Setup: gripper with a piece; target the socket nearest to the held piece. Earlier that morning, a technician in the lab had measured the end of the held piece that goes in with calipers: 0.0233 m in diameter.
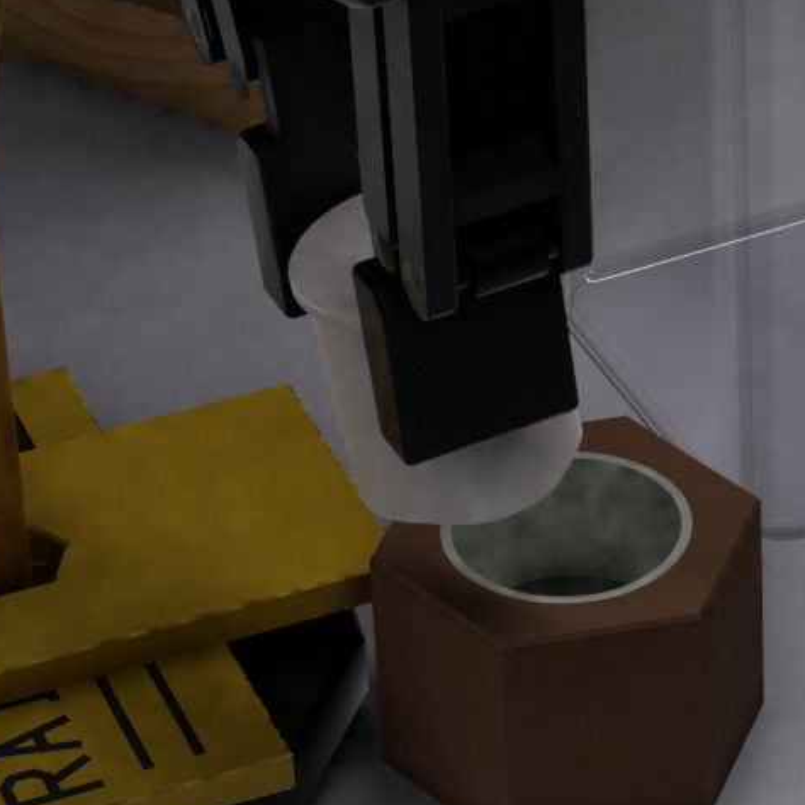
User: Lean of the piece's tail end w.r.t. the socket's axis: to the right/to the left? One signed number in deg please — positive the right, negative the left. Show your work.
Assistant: Leading end at (469, 458)
10 mm back along its center line: (449, 377)
If it were straight, that would be at (465, 377)
The difference has a component of 16.0 px to the left
At about 10.07 px/mm, that's 16.0 / 10.07 = 1.6 mm
Its tail end leans asin(1.6 / 10) = 9° that way, so its leading end points to the right
Final answer: -9

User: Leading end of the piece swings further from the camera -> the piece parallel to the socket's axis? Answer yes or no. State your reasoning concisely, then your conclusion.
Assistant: If it were straight, the piece would be seen about 54° from end-on
It's seen about 56° from end-on
Its tail end leans 56 - 54 = 2° further from the camera, so its leading end points nearer to the camera
Final answer: yes

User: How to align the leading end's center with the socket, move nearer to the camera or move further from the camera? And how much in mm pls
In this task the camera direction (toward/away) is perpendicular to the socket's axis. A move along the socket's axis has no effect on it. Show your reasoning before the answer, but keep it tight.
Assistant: Leading end at (469, 458), socket at (566, 526)
Gap along the axis ≈ 17.3 mm
Pushed straight in, it lands at (476, 595)
Its miss has a component of 65.3 px nearer to the camera
Scale that way ≈ 5.89 px/mm
Offset = 65.3 / 5.89 = 11.1 mm
Final answer: 11.1 mm further
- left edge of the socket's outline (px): (450, 531)
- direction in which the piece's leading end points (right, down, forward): [0.18, 0.83, 0.53]
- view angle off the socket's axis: 53°
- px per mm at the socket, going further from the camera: 5.8
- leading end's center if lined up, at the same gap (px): (560, 390)
